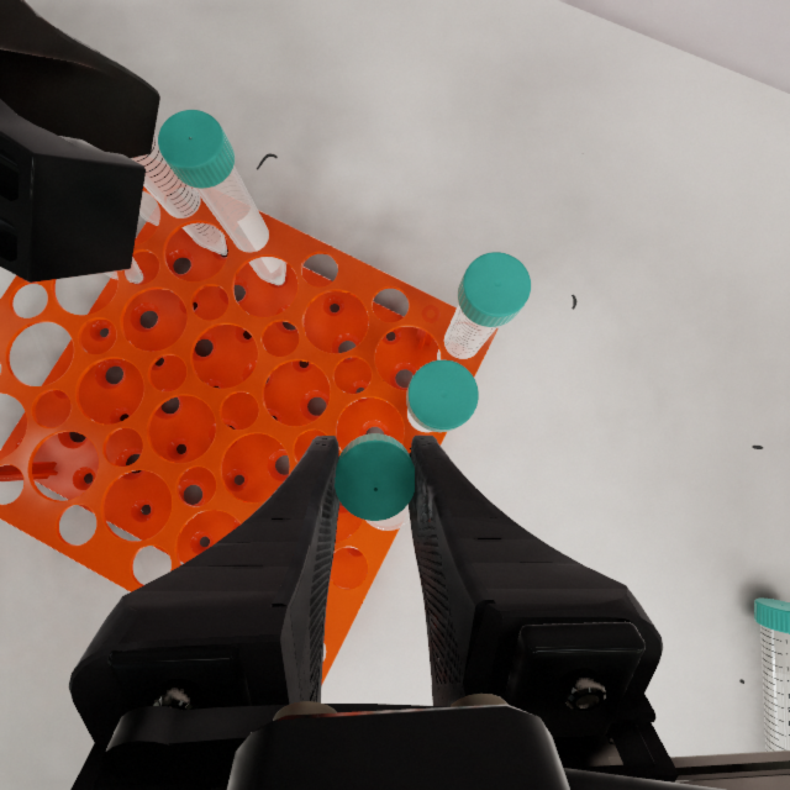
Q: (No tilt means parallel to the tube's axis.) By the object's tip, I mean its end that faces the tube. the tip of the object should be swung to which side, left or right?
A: right
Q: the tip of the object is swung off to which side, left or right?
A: left
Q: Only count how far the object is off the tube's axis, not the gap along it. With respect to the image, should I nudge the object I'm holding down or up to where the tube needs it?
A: down
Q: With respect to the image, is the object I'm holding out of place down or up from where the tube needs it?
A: up
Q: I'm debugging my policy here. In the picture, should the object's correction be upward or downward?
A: Downward
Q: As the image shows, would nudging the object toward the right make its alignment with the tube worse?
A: No
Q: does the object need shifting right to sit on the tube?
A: yes
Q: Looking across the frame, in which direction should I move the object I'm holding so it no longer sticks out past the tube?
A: To the right.
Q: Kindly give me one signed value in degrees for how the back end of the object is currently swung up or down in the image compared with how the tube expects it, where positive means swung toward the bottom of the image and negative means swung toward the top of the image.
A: +11.5°
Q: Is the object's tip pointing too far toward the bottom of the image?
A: No
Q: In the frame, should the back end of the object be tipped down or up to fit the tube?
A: up
